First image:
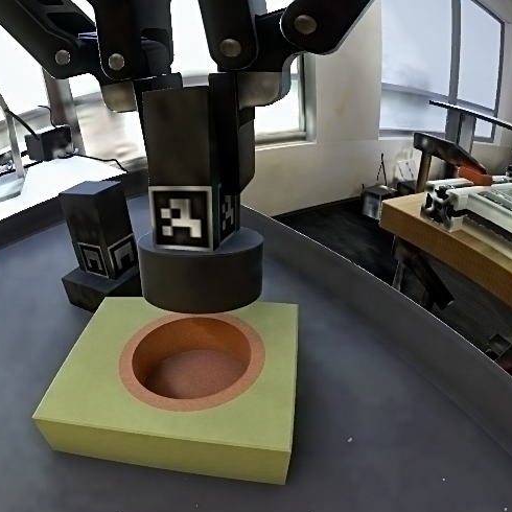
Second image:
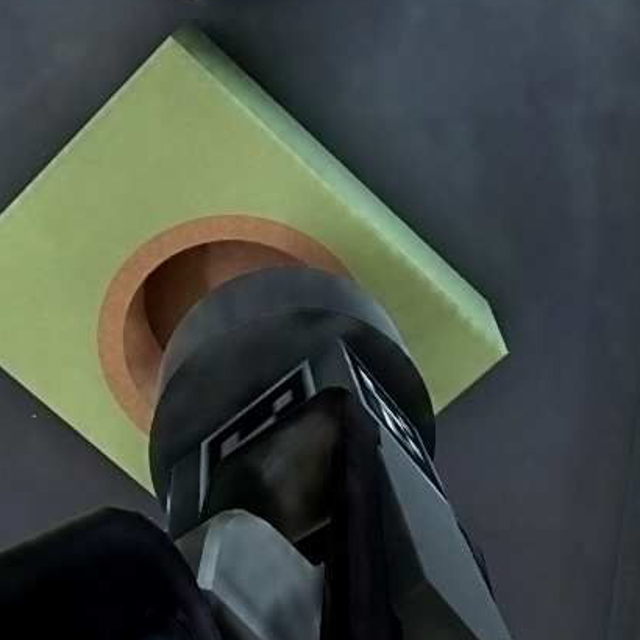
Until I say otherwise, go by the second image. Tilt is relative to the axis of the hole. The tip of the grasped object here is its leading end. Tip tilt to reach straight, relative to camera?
7° toward the camera.
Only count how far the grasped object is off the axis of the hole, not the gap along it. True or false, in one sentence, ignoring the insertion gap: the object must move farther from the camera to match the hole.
True, it must move farther from the camera.
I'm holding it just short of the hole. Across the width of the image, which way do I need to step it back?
To the left.
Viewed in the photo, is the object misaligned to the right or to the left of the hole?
Right
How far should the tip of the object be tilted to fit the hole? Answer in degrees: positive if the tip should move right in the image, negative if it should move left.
+7°
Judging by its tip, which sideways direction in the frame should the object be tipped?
Right
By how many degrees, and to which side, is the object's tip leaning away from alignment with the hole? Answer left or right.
7 degrees, left
